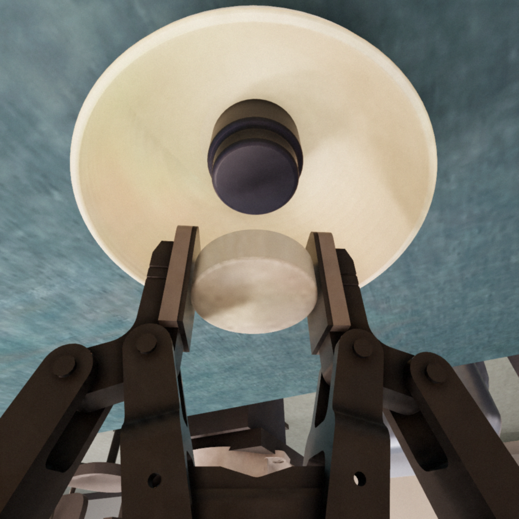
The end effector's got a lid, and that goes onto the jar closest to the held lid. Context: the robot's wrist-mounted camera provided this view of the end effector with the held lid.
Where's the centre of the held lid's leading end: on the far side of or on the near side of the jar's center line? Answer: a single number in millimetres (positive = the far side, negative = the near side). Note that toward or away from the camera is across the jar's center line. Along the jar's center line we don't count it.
12
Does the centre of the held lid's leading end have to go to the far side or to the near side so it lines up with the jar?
near side
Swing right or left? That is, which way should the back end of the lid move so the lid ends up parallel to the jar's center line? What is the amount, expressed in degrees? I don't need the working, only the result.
1 deg left
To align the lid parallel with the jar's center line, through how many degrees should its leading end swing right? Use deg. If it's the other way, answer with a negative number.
1
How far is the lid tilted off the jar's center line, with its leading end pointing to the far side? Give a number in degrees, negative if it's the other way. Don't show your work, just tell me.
-1
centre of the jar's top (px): (255, 182)
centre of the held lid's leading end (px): (254, 272)
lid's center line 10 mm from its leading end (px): (254, 295)
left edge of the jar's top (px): (211, 182)
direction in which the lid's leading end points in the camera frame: [-0.02, -0.73, 0.68]
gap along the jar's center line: 37 mm
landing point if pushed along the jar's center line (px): (254, 206)
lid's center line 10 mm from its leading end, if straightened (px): (254, 295)
